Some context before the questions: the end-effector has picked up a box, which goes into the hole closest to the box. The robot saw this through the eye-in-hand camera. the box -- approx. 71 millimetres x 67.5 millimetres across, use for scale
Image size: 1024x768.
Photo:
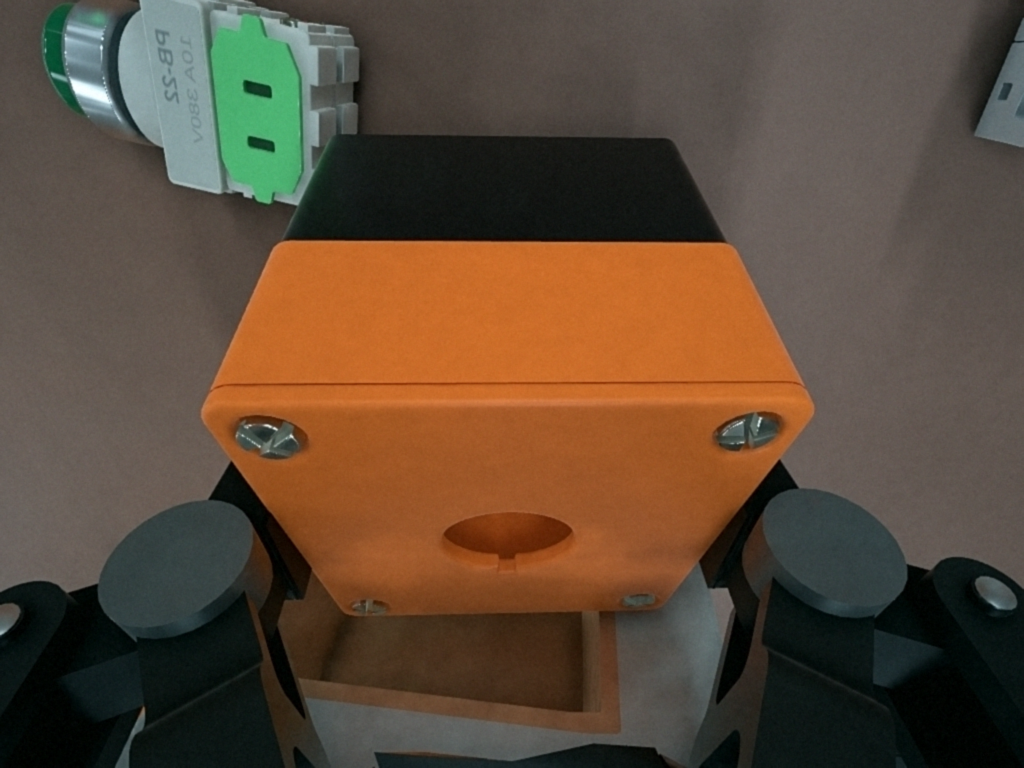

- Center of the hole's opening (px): (453, 552)
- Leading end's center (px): (502, 482)
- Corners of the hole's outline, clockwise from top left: (363, 451), (595, 473), (601, 718), (242, 670)
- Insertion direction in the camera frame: [-0.02, 0.84, 0.54]
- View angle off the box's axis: 29°
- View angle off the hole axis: 39°
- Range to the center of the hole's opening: 13.8 cm
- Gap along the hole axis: 10.0 mm
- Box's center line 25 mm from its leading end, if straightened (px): (503, 405)
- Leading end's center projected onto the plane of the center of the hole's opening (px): (502, 509)
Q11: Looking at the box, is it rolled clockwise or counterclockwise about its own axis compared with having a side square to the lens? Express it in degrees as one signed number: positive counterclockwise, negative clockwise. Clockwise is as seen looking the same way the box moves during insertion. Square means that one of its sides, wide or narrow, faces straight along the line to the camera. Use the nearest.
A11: 2
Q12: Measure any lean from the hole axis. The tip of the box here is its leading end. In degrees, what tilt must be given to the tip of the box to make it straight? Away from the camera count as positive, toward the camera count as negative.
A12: -17°
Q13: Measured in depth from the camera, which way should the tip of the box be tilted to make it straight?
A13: Toward the camera
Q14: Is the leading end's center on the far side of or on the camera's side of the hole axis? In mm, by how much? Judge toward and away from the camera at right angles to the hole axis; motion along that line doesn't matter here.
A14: 13.8 mm to the far side
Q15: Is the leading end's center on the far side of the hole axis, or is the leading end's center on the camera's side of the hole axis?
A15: Far side
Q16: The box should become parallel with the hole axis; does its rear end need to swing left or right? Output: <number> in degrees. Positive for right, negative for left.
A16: 1
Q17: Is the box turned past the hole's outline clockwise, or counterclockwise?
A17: counterclockwise
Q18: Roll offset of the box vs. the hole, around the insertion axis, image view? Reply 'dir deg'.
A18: ccw 9
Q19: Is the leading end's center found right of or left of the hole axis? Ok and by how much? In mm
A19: 13.2 mm right
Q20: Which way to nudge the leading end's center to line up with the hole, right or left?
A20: Left
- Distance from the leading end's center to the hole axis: 19.1 mm
